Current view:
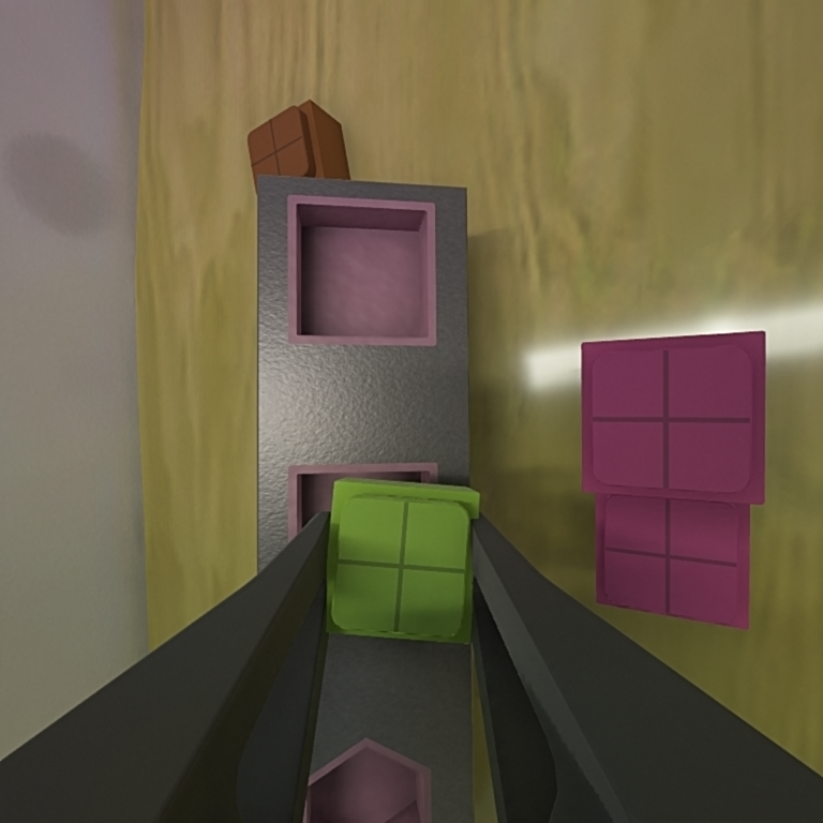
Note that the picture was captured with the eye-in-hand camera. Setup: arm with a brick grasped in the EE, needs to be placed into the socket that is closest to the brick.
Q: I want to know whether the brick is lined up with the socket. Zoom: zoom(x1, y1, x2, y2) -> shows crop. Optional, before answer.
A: zoom(190, 340, 570, 720)
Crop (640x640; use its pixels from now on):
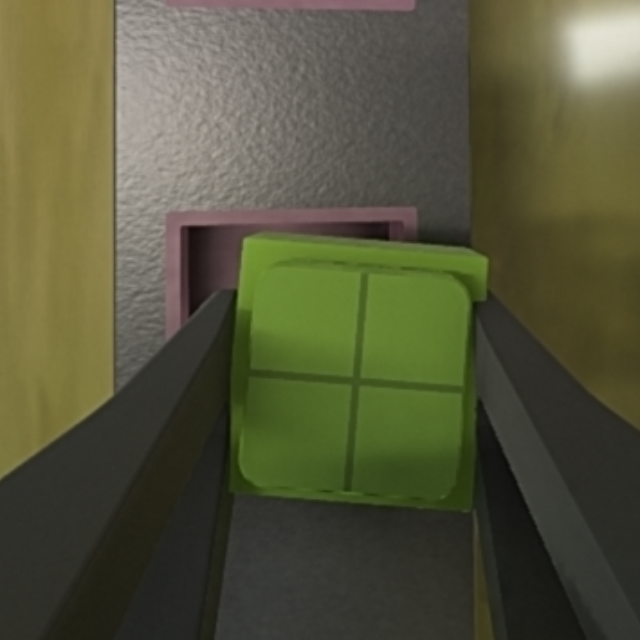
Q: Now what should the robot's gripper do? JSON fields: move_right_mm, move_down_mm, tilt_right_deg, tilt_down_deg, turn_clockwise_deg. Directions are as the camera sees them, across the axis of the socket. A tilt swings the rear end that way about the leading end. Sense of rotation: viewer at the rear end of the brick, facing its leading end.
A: {"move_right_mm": -9.1, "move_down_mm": -0.5, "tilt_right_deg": 7, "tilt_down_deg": 4, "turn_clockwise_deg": -5}
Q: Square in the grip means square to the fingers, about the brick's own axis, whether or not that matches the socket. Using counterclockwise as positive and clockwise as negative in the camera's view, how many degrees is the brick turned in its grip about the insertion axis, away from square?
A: -5°
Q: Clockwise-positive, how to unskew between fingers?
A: -5°
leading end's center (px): [356, 345]
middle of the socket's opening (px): [294, 335]
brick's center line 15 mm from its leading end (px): [356, 365]
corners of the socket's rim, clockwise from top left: [179, 225], [403, 220], [406, 441], [180, 455]
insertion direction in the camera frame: [-0.14, 0.03, 0.99]
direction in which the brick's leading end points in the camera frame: [-0.02, 0.10, 1.00]
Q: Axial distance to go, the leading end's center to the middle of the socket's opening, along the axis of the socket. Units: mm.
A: Hard to tell from nearly end-on: about 2 to 16 mm. A side view would help.
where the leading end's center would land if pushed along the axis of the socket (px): [352, 336]
